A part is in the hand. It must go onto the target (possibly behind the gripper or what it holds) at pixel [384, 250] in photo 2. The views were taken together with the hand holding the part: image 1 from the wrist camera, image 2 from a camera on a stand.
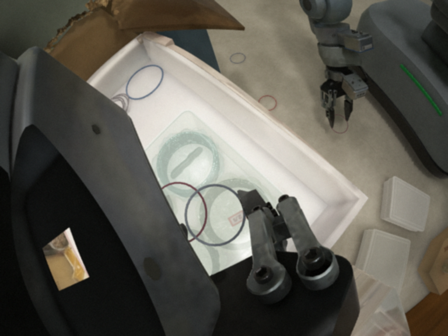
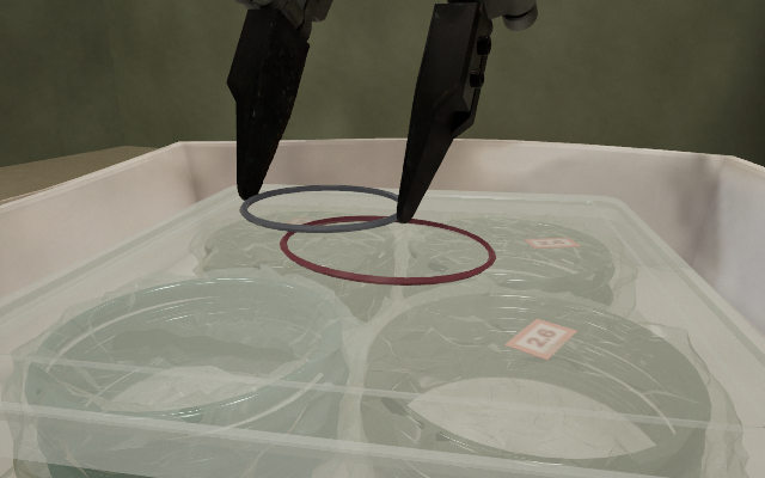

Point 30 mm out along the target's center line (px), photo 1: x=161, y=209
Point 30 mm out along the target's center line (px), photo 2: x=383, y=130
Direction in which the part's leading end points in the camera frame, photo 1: [0.19, 0.24, 0.95]
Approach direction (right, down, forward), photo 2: [0.00, 0.95, 0.31]
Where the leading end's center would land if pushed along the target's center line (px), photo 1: x=215, y=215
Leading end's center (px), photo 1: x=214, y=215
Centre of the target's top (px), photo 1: x=178, y=212
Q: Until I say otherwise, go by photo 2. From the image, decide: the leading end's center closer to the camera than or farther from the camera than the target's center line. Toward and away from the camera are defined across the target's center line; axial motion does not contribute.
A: Farther
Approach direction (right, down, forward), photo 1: [0.19, 0.25, 0.95]
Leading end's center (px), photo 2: x=325, y=209
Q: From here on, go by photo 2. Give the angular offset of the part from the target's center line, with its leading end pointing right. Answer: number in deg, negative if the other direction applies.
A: -1
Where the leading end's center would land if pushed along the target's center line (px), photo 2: x=326, y=220
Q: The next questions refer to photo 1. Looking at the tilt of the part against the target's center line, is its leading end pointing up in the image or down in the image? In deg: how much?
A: Up, 1 deg
